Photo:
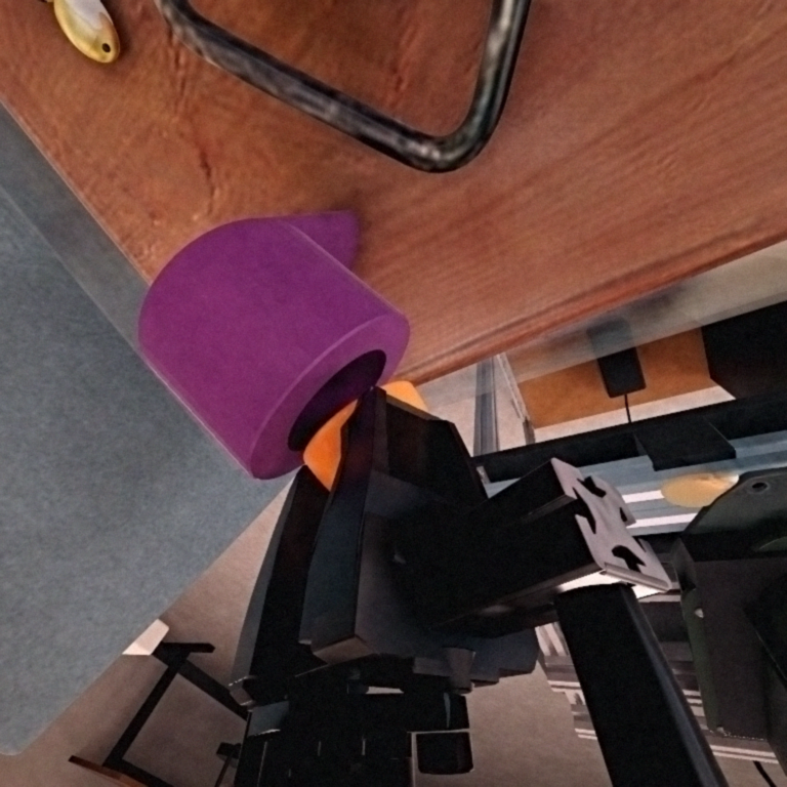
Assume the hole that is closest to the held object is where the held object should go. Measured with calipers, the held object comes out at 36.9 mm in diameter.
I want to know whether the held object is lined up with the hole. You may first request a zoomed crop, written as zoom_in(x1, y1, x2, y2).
zoom_in(250, 310, 440, 500)
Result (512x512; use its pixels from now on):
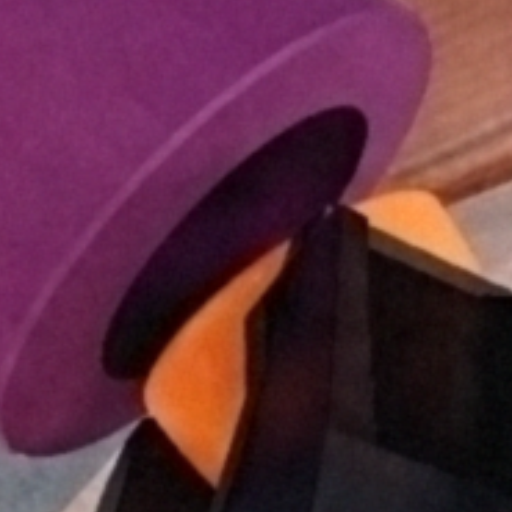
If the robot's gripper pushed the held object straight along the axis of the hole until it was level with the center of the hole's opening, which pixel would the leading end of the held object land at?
(248, 254)
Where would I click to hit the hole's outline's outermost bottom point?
(118, 379)
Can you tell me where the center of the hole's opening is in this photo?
(245, 246)
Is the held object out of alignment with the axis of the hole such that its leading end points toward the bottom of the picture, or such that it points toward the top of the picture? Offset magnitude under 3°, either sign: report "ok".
up
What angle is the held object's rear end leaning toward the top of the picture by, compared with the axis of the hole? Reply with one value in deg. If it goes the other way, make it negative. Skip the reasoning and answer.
-10
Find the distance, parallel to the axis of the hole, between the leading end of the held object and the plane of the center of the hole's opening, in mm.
6.5 mm
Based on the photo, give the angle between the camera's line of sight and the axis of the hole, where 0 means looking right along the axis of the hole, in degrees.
73°
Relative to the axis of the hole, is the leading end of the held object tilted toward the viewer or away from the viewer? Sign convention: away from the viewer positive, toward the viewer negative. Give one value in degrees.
5
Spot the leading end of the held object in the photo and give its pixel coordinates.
(291, 294)
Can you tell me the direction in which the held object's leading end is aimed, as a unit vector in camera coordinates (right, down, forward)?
[-0.59, -0.75, 0.30]
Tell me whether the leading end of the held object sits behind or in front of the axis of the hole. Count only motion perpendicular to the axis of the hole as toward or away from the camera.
behind
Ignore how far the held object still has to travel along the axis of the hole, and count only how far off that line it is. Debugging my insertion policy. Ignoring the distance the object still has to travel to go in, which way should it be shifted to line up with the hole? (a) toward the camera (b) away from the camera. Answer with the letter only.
a
